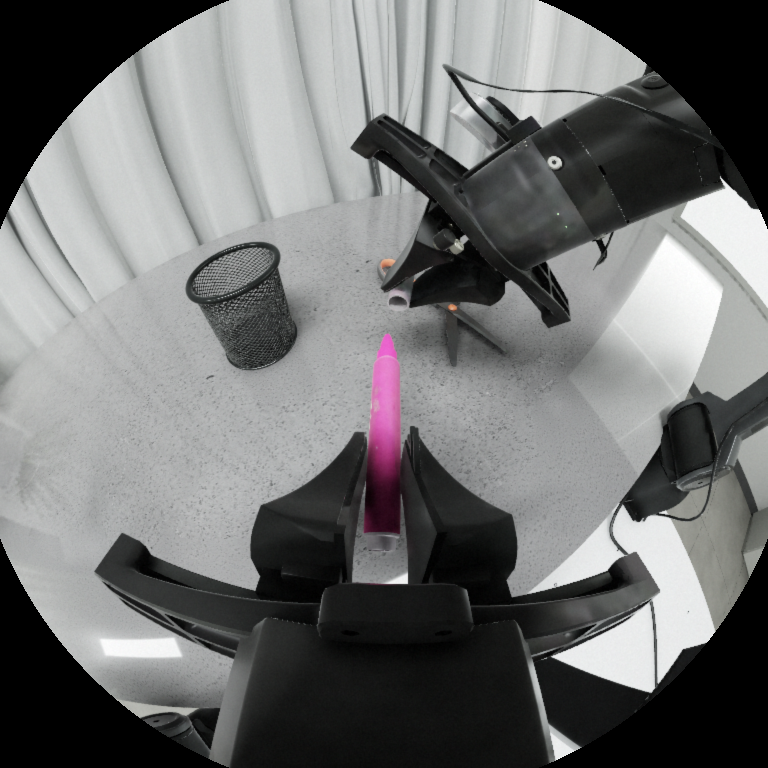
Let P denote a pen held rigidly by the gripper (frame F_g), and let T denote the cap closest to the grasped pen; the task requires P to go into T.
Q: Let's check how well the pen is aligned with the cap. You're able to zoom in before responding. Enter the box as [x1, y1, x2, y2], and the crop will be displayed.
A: [340, 270, 460, 390]
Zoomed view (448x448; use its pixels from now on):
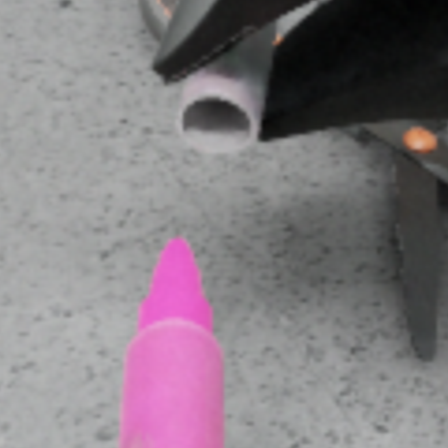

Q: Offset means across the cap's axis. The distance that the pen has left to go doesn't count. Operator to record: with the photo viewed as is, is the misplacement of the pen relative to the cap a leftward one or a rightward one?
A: Leftward

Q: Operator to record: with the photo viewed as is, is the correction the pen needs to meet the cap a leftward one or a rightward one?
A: Rightward

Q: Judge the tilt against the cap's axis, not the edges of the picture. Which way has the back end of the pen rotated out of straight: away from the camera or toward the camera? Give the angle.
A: Toward the camera, 8°

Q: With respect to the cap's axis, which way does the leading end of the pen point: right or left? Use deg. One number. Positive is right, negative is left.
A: -8

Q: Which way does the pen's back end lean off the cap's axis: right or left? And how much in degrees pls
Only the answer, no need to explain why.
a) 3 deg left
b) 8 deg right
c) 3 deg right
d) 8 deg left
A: b

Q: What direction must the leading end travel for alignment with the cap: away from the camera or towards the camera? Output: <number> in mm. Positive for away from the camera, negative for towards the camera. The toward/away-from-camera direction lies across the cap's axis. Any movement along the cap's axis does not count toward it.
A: -4.5

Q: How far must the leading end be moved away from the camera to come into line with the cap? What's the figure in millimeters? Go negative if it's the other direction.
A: -4.5

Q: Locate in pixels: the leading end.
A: (177, 240)

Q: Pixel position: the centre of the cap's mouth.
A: (216, 124)

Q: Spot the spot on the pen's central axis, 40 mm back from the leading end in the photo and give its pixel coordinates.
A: (172, 432)

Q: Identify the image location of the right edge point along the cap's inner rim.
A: (250, 132)

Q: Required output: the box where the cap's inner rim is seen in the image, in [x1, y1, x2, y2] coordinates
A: [181, 98, 250, 149]

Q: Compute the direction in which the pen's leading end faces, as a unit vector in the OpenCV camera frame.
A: [0.03, -0.80, 0.61]

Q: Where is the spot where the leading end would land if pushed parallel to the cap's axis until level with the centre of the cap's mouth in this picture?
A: (200, 139)

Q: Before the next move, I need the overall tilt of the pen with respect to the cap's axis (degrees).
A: 11 deg
